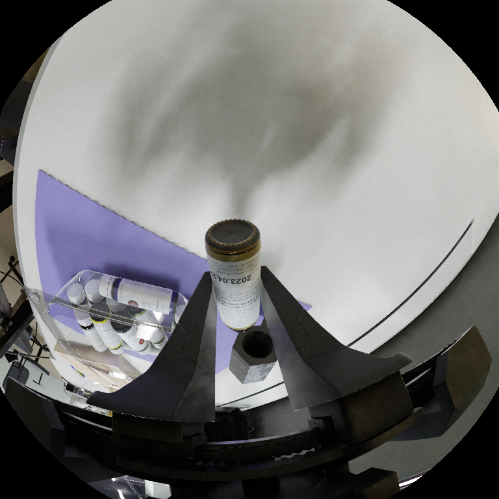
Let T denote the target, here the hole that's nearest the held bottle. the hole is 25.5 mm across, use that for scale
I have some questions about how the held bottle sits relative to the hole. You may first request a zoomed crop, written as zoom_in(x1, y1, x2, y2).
zoom_in(180, 170, 400, 390)
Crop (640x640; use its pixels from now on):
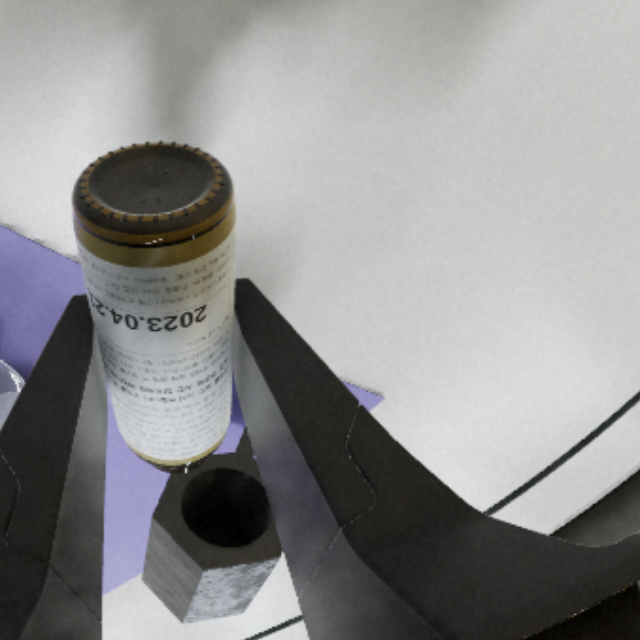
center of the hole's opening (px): x=227, y=506
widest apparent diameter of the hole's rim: 93 px
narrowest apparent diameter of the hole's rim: 78 px
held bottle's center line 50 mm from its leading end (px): x=160, y=281
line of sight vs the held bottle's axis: 31 degrees
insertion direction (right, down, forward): [-0.14, 0.82, 0.55]
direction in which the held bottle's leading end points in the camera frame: [0.02, 0.78, 0.62]
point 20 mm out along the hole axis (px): x=241, y=468
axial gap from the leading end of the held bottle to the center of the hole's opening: 33 mm
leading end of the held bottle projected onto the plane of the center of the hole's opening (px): x=163, y=508
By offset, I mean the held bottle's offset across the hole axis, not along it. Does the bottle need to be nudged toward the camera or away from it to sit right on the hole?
Away from it
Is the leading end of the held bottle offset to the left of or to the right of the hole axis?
left
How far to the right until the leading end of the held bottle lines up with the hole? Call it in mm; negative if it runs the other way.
16
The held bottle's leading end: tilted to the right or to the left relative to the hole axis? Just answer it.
right
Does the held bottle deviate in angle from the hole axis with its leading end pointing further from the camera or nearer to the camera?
further
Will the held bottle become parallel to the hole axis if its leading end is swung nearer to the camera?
yes
